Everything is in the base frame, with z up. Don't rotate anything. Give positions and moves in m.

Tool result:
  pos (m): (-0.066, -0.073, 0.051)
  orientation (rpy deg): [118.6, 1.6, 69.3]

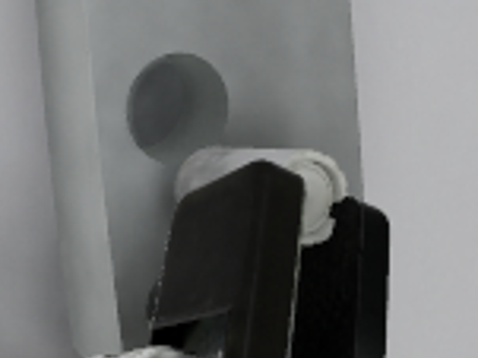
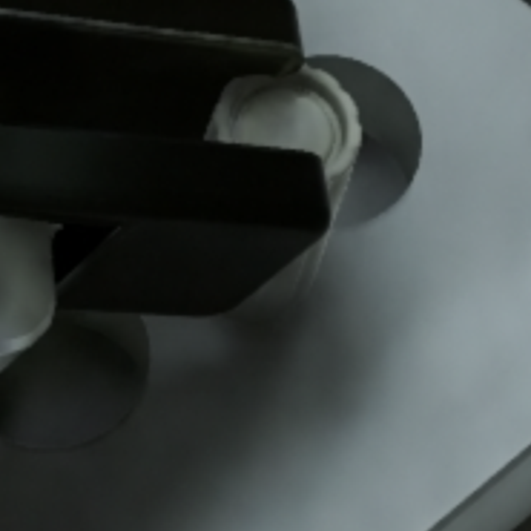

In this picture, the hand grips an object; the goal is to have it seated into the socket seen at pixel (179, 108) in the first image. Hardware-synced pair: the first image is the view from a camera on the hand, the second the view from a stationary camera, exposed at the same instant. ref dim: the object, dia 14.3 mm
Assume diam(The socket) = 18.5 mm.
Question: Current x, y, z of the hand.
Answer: (-0.066, -0.073, 0.051)

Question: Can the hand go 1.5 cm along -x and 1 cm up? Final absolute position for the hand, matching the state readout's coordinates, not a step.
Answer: (-0.081, -0.073, 0.061)

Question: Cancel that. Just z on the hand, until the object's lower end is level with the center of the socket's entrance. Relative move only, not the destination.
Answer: (0.000, 0.000, -0.001)
